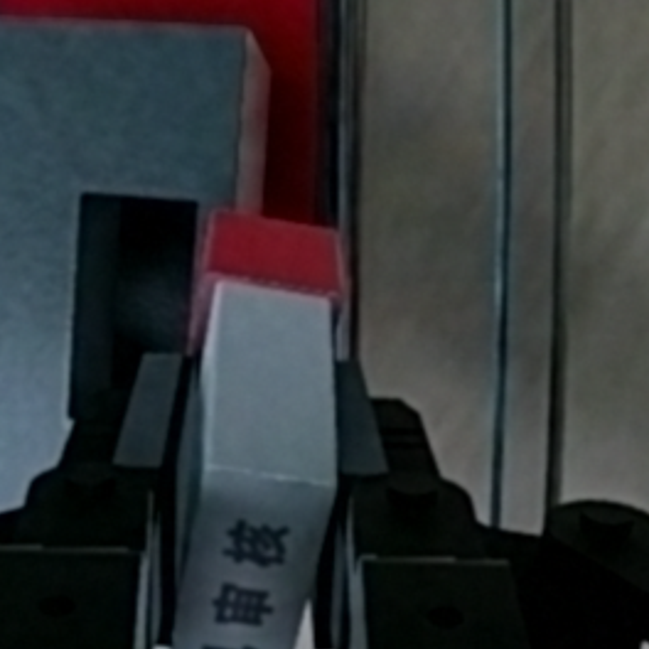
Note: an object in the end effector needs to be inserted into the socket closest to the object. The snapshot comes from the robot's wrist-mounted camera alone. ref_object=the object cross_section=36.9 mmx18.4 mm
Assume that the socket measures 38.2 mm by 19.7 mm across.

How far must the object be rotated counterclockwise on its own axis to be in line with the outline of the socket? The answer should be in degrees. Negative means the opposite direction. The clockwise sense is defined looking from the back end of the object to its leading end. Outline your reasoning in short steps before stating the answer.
Across its leading end, its midline runs from (193, 320) to (313, 340)
Matched to the socket, that would run from (192, 327) to (314, 334)
So it's rolled about 7° clockwise
Final answer: 7

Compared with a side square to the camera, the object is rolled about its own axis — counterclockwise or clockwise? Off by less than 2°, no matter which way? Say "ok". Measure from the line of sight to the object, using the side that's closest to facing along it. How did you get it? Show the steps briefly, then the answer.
Across its leading end, its midline runs from (193, 320) to (313, 340)
Square to the camera, that would run from (192, 328) to (314, 333)
So it's rolled about 8° clockwise
Final answer: Clockwise

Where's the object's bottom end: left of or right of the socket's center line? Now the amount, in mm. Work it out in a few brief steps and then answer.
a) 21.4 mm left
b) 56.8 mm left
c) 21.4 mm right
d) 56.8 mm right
Leading end at (253, 330), socket at (131, 311)
Gap along the axis ≈ 15.8 mm
Pushed straight in, it lands at (261, 322)
Its miss has a component of 130.2 px right
Scale that way ≈ 6.08 px/mm
Offset = 130.2 / 6.08 = 21.4 mm
Final answer: c

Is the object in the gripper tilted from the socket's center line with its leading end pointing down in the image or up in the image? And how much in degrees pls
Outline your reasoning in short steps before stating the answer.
Leading end at (253, 330)
50 mm back along its center line: (245, 528)
If it were straight, that would be at (216, 367)
The difference has a component of 166.2 px down in the image
At about 8.69 px/mm, that's 166.2 / 8.69 = 19.1 mm
Its back end leans asin(19.1 / 50) = 22° that way, so its leading end points up in the image
Final answer: 22° up

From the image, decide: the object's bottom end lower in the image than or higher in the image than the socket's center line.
Lower

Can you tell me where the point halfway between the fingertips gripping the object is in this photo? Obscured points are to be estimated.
(249, 448)

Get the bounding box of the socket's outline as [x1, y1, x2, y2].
[66, 191, 198, 431]

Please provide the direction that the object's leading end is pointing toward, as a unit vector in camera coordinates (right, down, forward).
[0.01, -0.40, 0.91]

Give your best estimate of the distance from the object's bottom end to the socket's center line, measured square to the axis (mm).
21.5
